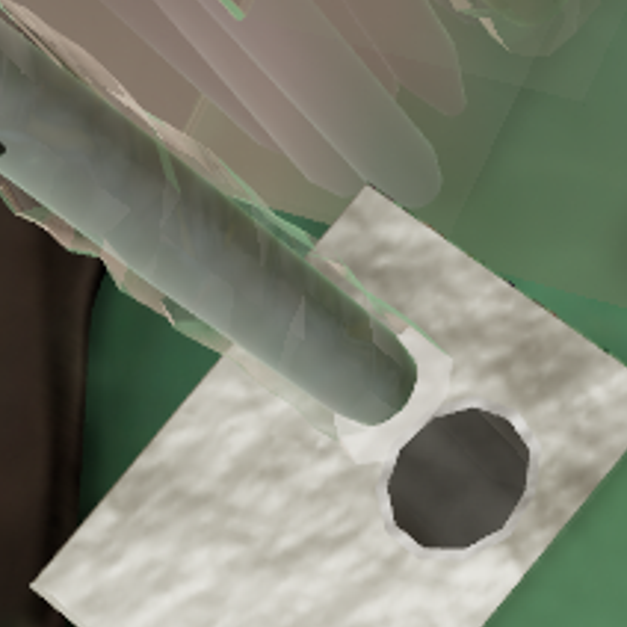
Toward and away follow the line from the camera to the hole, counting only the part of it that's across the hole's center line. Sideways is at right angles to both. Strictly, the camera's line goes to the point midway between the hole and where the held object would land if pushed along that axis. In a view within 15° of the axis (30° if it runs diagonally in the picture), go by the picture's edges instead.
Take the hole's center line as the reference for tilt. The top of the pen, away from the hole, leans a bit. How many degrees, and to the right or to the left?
6° to the left
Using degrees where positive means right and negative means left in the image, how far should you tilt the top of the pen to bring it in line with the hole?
6°
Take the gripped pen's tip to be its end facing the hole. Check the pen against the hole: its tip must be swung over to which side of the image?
Left
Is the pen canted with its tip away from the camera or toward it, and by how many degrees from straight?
Tip toward the camera, 16°
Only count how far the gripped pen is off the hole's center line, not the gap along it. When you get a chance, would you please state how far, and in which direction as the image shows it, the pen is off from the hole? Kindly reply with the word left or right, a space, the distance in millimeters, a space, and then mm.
right 1.3 mm
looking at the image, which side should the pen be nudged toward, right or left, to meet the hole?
left
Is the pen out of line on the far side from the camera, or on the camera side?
On the camera side, 2.7 mm.
